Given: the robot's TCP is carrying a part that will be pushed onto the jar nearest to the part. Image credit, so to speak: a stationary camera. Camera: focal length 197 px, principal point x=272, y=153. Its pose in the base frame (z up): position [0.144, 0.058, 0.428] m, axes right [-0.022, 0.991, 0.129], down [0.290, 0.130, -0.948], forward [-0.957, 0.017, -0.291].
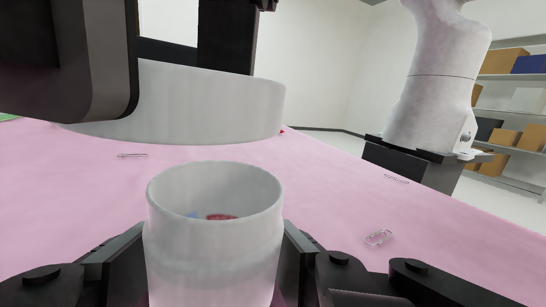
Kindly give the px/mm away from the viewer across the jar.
1.3

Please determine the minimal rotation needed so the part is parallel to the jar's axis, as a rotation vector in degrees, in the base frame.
[1, 0, 0]

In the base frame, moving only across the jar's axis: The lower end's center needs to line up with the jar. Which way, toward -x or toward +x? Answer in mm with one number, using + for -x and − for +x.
6.7

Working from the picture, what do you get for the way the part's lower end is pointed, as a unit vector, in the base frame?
[0.01, -0.01, -1.00]

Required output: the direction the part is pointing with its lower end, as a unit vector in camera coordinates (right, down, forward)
[-0.14, 0.95, 0.28]

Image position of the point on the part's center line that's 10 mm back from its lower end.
x=187, y=83

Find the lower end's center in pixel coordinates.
x=186, y=119

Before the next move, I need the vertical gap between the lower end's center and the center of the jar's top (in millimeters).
21.5 mm

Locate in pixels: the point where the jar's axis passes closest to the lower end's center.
x=223, y=121

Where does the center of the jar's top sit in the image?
x=220, y=181

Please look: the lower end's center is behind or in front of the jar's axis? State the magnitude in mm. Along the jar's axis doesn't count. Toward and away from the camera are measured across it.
in front, 3.4 mm

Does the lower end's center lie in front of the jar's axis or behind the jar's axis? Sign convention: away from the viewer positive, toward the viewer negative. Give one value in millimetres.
-3.4

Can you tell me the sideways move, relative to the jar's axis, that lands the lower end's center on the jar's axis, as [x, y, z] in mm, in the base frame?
[-6.7, 9.0, 0.0]

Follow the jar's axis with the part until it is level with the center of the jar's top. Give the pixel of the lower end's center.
x=186, y=186

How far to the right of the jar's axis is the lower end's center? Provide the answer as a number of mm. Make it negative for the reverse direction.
-10.7

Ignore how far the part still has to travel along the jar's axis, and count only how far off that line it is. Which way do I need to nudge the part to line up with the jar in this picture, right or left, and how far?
Right, 10.7 mm

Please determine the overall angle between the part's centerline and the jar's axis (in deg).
0.7°
